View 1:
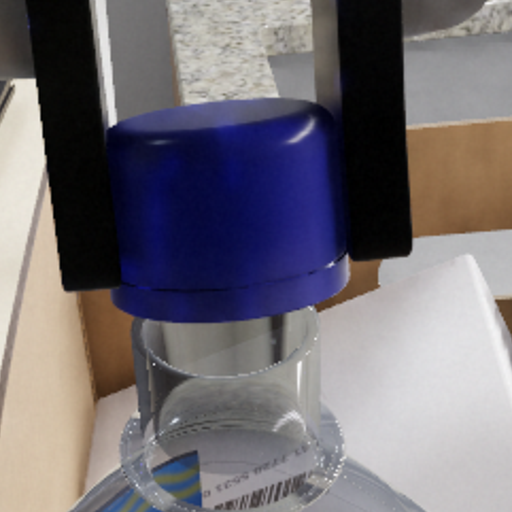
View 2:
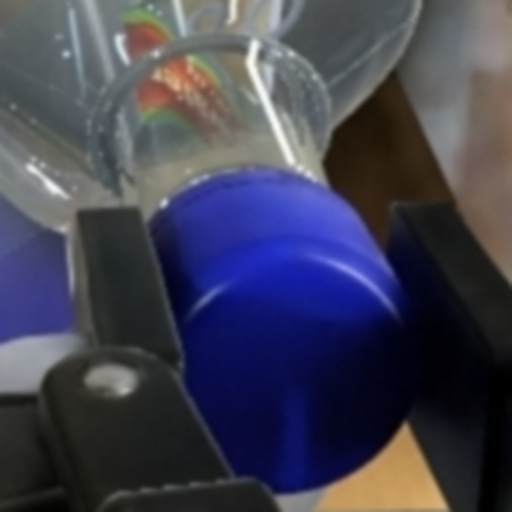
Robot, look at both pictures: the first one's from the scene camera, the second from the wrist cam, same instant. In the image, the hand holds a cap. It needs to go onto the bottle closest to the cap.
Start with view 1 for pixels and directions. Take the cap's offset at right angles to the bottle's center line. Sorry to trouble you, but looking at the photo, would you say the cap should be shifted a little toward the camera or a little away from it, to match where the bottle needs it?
away
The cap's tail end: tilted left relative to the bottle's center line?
yes
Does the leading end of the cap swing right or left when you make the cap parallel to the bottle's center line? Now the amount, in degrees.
2° left
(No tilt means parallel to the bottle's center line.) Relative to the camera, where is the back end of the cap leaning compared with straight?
Away from the camera
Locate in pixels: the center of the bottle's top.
[224, 325]
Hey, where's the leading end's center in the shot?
[228, 286]
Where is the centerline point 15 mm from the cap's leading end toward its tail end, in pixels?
[218, 171]
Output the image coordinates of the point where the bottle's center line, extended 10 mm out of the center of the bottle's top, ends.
[221, 262]
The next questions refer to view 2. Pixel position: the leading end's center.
[250, 290]
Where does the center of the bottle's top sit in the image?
[235, 239]
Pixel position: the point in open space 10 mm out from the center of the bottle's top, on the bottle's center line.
[250, 296]
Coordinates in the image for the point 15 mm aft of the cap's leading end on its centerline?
[274, 349]
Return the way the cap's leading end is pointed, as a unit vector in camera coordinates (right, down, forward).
[-0.06, -0.29, 0.96]
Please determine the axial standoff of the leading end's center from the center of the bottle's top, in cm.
0.73
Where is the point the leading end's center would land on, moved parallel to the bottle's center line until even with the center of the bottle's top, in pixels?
[240, 249]
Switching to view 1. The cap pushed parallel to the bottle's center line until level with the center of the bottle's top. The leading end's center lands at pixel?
[230, 332]
